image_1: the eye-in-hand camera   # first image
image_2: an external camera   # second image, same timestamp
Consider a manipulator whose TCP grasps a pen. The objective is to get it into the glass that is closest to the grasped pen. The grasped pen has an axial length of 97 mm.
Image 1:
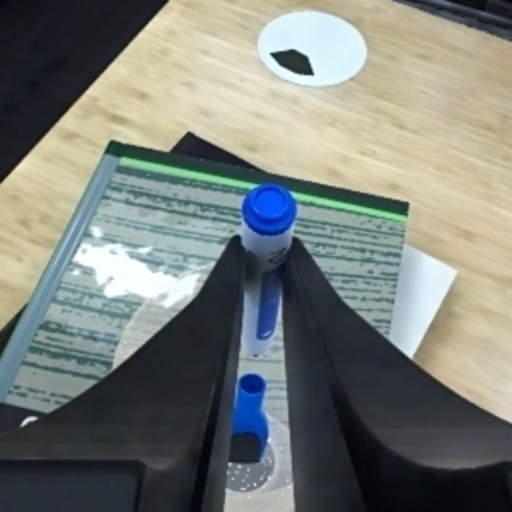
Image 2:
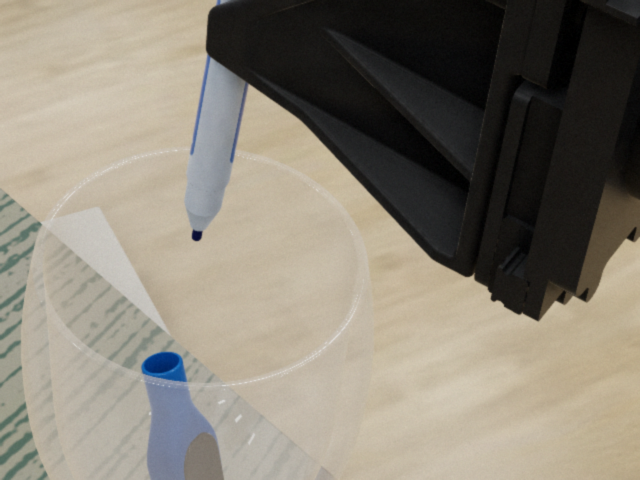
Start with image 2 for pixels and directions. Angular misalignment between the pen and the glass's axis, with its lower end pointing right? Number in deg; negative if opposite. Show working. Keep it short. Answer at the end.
Lower end at (196, 239)
50 mm back along its center line: (224, 89)
If it were straight, that would be at (201, 80)
The difference has a component of 22.9 px right
At about 4.57 px/mm, that's 22.9 / 4.57 = 5.0 mm
Its rear end leans asin(5.0 / 50) = 6° that way, so its lower end points left
So: -6
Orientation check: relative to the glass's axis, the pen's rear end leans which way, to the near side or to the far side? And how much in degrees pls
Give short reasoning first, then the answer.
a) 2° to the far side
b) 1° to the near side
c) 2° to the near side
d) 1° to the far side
Lower end at (196, 239)
50 mm back along its center line: (224, 89)
If it were straight, that would be at (201, 80)
The difference has a component of 6.5 px to the near side
At about 3.04 px/mm, that's 6.5 / 3.04 = 2.1 mm
Its rear end leans asin(2.1 / 50) = 2° that way, so its lower end points to the far side
So: c
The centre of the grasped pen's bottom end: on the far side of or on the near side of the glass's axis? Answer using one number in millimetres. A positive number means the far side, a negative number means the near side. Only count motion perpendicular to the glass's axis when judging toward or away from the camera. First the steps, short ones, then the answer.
Image 2: lower end at (196, 239), glass at (201, 260)
Image 1: lower end at (255, 353), glass at (242, 368)
Let g be the gap along the axis, d the offset away from image 2's camera, and s the offset to the right in image 2
s ≈ -1.5 mm
In image 2 it looks 5.0 mm out along the axis: 0.69 g + 0.73 d = 5.0
In image 1 it looks 4.1 mm across the axis (right is positive): 0.86 d + 0.52 s = 4.1
Solving: g = 1.2 mm, d = 5.7 mm
So: 5.7
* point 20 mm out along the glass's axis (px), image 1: (241, 342)
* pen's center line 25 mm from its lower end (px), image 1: (258, 327)
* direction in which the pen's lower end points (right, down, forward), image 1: [-0.09, 0.44, 0.89]
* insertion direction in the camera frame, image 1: [-0.07, 0.54, 0.84]
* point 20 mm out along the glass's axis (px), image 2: (204, 200)
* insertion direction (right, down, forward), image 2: [-0.07, 0.69, 0.72]
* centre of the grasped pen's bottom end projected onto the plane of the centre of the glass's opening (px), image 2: (195, 242)
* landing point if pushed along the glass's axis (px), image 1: (255, 355)
